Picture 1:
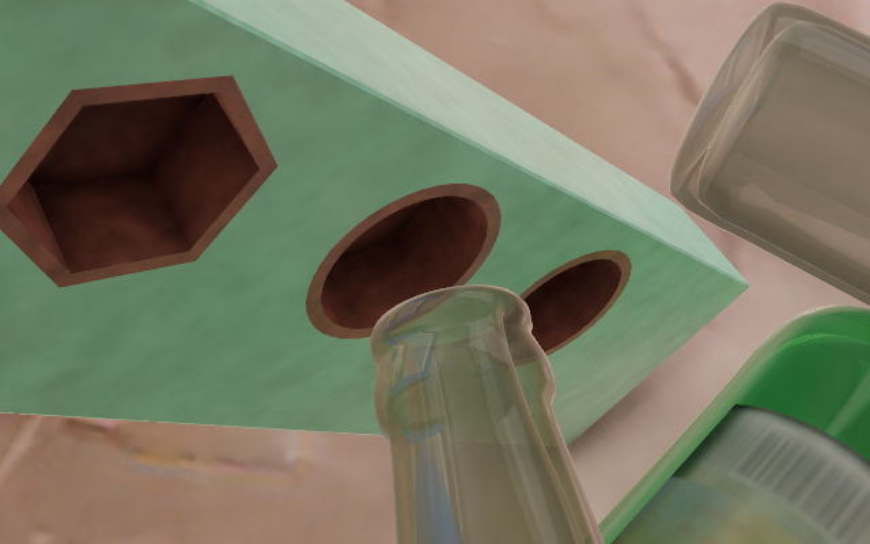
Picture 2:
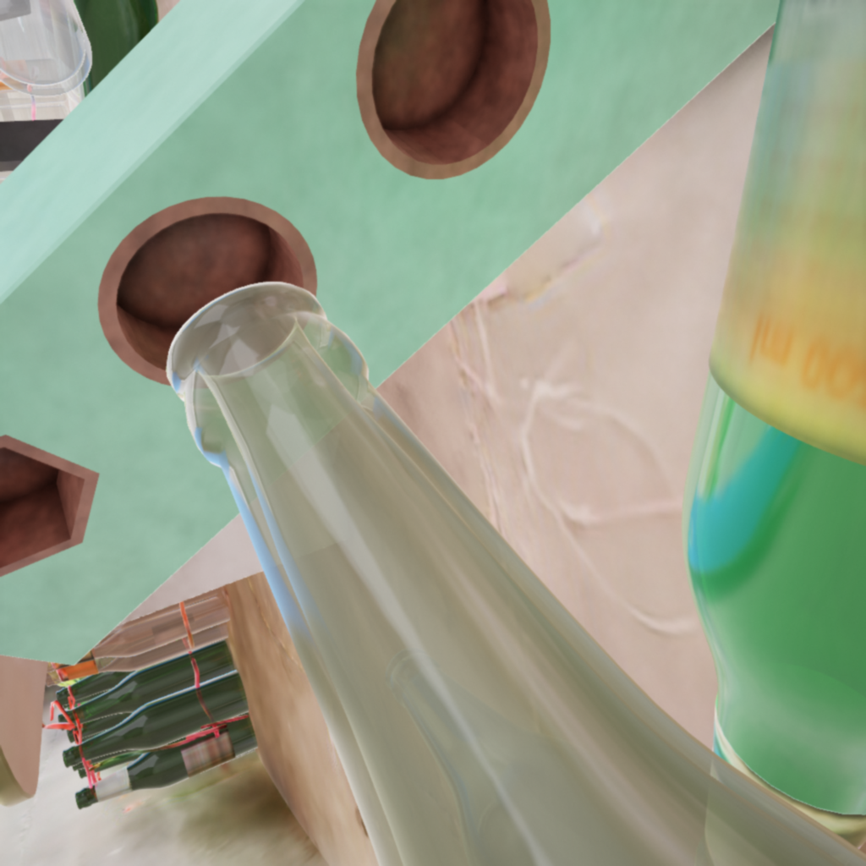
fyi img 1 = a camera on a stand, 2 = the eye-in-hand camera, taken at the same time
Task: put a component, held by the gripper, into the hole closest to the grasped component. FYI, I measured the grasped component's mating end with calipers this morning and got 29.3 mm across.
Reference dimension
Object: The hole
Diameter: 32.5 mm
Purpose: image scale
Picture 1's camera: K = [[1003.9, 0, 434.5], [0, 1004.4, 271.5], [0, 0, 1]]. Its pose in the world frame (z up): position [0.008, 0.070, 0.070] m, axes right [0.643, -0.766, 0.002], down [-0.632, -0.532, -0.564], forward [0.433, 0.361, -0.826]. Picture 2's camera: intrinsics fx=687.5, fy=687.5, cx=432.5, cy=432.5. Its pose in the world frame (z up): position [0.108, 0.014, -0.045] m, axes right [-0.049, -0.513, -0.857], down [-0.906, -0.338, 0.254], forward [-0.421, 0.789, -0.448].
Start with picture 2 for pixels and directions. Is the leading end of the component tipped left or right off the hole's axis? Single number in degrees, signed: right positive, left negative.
-1
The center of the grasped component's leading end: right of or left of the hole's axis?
Right
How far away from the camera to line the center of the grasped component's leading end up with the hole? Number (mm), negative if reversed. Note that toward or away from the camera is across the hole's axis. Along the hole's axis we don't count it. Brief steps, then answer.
Picture 2: leading end at x=241, y=334, hole at x=216, y=301
Picture 1: leading end at x=447, y=317, hole at x=406, y=265
Let g be the gap along the axis, d the offset away from picture 2's camera, and s the offset to the right in picture 2
s ≈ 0.7 mm
In picture 2 it looks 6.5 mm out along the axis: 0.58 g + 0.82 d = 6.5
In picture 1 it looks 10.9 mm out along the axis: 0.86 g + 0.04 d + 0.51 s = 10.9
Solving: g = 12.3 mm, d = -0.8 mm
So: 0.8
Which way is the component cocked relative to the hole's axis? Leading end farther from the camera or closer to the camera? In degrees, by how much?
20° closer
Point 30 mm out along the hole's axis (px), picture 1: x=498, y=401
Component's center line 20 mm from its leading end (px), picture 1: x=472, y=431
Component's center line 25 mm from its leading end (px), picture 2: x=317, y=455
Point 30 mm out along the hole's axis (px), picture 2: x=278, y=405
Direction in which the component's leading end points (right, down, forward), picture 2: [-0.55, -0.79, 0.29]
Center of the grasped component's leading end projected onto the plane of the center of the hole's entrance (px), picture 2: x=217, y=296
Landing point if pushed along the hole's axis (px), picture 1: x=411, y=264
